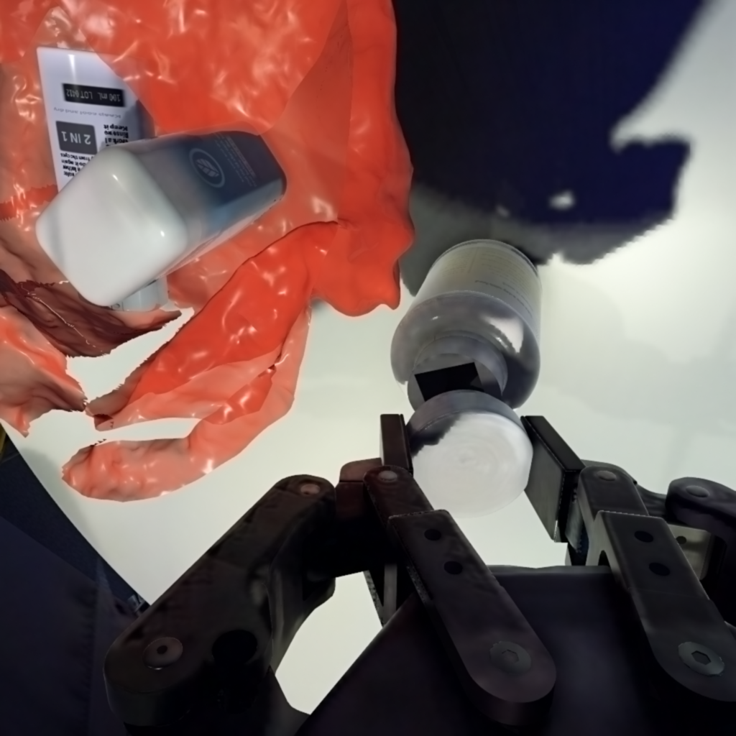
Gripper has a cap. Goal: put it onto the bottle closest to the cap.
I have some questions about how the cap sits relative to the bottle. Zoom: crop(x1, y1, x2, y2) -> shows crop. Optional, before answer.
crop(370, 320, 570, 520)
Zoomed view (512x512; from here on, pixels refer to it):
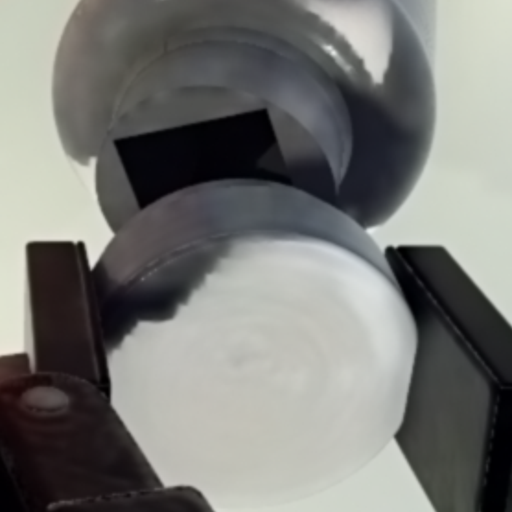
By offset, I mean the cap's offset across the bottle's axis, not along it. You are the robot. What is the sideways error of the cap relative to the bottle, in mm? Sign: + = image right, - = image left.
+5.7 mm
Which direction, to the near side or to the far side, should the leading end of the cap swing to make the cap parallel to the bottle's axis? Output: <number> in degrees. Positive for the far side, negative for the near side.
-7
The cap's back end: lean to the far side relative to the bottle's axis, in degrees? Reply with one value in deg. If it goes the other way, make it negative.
-7
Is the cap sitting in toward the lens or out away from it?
out
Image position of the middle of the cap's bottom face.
(229, 304)
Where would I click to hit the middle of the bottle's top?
(212, 192)
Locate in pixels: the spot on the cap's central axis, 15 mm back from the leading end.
(249, 376)
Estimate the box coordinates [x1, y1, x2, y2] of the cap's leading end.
[87, 179, 374, 418]
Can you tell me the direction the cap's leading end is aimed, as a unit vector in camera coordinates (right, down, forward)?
[0.01, -0.44, 0.90]
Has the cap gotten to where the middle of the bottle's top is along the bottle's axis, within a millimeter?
no
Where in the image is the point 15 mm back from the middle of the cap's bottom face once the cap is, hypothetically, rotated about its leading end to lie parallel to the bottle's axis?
(211, 381)
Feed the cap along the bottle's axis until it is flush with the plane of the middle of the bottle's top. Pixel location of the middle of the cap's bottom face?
(243, 249)
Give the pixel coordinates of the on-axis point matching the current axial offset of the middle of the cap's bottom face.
(197, 245)
